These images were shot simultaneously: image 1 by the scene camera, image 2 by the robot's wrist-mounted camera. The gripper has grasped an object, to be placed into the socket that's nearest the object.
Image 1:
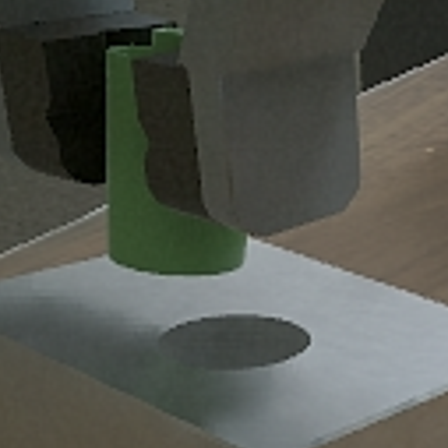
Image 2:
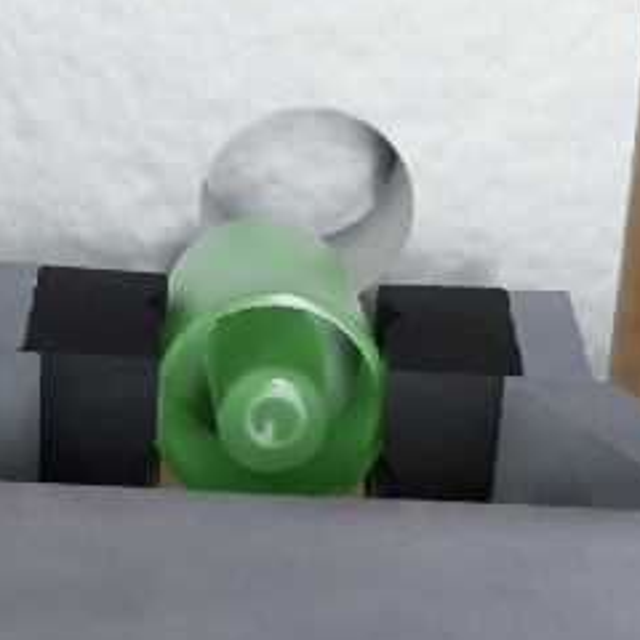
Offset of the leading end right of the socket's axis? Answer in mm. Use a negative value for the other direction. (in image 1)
-6.3
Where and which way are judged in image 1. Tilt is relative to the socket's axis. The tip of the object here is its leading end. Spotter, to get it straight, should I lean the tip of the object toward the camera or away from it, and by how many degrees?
Away from the camera, 3°
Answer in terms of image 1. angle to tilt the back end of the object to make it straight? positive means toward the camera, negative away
+3°
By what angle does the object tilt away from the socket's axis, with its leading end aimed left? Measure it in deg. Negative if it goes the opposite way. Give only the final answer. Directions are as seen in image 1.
+5
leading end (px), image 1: (177, 259)
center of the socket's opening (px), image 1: (235, 340)
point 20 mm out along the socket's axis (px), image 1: (230, 184)
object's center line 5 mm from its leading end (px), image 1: (179, 219)
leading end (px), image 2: (259, 308)
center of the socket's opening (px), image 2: (307, 208)
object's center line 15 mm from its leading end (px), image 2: (266, 367)
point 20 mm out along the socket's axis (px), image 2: (319, 299)
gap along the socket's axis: 10.6 mm
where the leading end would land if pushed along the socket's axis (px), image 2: (255, 259)
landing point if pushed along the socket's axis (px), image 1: (181, 341)
